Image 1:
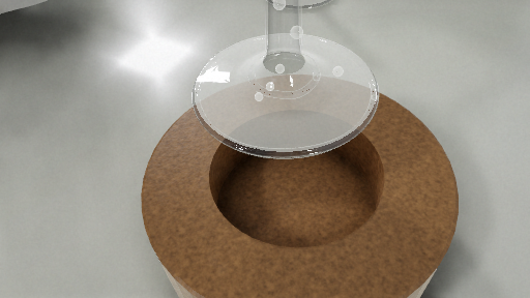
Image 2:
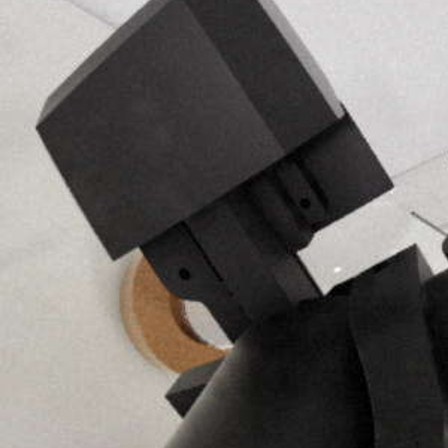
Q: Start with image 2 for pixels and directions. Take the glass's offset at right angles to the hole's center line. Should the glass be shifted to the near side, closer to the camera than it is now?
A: No

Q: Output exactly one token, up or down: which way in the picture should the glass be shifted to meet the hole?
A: up
